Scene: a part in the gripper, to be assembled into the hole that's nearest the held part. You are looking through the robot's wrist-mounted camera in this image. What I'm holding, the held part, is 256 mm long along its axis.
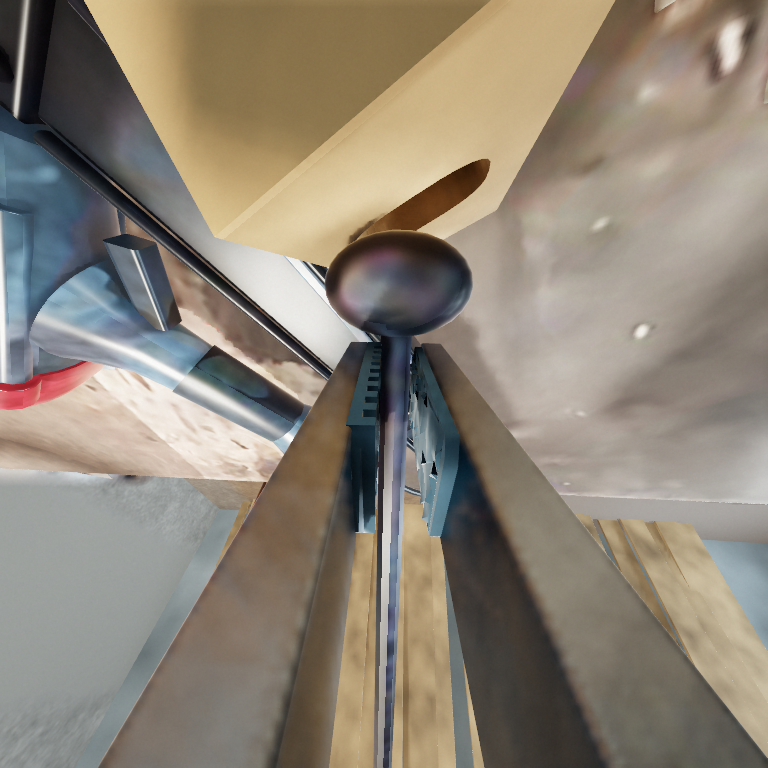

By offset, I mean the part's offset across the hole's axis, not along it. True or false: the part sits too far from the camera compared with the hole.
False
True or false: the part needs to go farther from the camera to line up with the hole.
True
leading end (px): (398, 236)
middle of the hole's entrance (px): (417, 215)
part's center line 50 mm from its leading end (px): (392, 414)
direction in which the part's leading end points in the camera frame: [0.02, -0.97, -0.24]
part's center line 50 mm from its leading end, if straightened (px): (462, 401)
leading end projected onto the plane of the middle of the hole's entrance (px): (389, 215)
